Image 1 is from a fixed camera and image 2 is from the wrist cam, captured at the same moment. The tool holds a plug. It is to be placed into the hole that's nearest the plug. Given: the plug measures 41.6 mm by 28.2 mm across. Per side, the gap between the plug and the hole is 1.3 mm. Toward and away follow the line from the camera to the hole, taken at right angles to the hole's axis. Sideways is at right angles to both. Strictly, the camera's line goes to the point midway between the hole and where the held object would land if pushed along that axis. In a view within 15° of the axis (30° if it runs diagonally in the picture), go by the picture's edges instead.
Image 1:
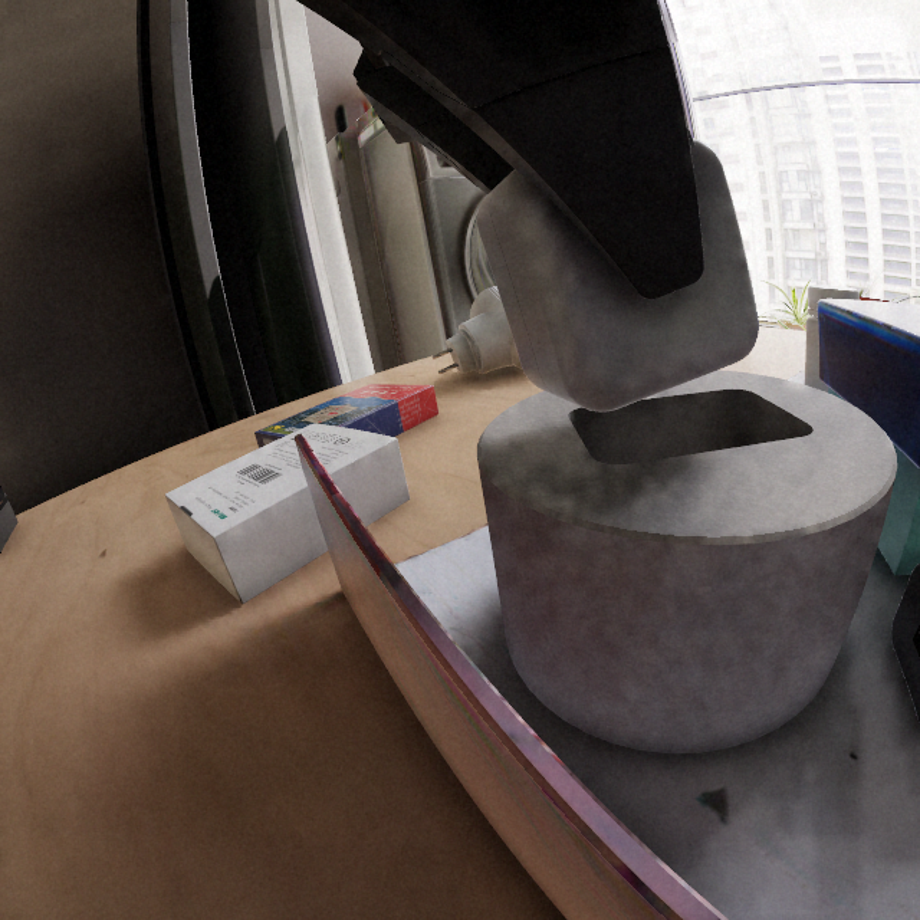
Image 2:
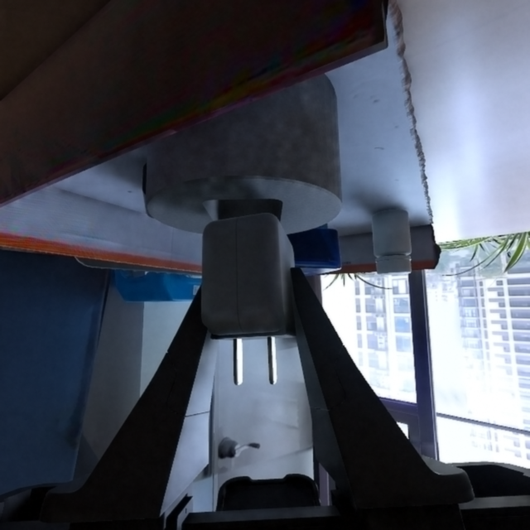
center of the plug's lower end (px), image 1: (647, 376)
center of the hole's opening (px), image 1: (687, 419)
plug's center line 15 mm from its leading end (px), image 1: (629, 299)
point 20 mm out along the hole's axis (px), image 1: (684, 315)
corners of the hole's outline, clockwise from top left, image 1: (564, 409), (744, 387), (823, 433), (597, 468)
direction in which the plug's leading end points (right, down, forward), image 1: [0.31, 0.89, 0.34]
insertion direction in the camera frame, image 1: [0.16, 0.91, 0.38]
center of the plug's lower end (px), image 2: (252, 231)
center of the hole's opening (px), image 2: (246, 216)
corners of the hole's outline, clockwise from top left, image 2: (199, 200), (283, 198), (279, 228), (219, 229)
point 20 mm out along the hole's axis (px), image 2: (246, 261)
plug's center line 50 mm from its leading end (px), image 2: (257, 358)
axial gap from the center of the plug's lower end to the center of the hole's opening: 8 mm
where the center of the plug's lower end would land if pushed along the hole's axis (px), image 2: (252, 211)
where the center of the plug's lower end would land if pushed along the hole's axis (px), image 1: (649, 418)
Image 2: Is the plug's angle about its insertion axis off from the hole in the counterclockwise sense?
Yes.
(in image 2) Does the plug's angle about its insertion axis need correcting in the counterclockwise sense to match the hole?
No.
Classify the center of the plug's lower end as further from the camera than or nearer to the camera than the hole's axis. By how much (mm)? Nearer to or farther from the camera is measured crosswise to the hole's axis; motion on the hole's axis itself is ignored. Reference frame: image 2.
nearer, 7 mm
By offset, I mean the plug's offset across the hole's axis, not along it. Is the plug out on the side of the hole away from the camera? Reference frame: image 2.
No
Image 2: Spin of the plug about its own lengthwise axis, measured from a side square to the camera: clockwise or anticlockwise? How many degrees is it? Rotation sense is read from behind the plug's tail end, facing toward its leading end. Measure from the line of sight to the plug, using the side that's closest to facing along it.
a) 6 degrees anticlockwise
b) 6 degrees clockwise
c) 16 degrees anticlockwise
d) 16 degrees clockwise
c
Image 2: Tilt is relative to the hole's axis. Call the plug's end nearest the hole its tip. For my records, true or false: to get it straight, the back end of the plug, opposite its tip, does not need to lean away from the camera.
False
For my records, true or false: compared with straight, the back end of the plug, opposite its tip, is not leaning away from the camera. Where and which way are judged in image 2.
True
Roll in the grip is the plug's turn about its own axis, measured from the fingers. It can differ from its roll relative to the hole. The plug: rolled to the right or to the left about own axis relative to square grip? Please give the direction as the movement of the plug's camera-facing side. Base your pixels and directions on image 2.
left
